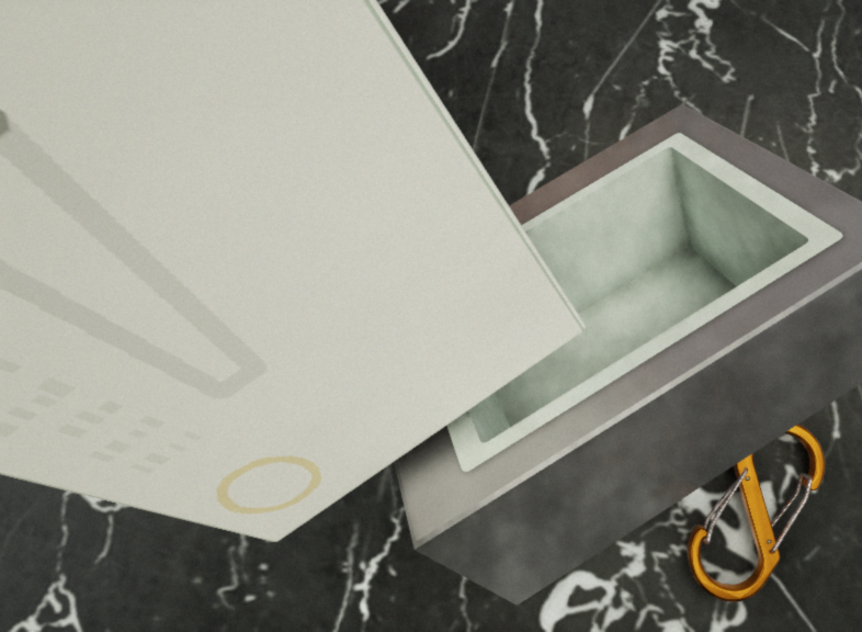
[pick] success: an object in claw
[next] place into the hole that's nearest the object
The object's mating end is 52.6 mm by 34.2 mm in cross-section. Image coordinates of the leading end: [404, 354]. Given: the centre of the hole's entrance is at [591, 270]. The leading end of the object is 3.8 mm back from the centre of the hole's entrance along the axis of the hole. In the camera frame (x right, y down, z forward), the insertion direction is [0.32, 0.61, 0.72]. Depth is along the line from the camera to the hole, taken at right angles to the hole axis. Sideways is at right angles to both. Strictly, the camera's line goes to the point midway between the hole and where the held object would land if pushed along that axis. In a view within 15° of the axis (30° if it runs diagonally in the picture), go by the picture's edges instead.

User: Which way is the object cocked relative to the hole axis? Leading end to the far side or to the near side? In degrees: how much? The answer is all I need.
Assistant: 3° to the far side

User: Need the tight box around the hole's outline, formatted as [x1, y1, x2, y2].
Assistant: [421, 146, 812, 445]

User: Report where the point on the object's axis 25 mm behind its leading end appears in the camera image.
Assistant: [280, 257]

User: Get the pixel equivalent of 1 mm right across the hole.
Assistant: 5.9

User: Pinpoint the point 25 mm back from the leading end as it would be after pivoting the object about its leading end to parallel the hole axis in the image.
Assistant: [295, 241]

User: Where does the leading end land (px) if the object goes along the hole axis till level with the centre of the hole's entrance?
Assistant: [416, 366]
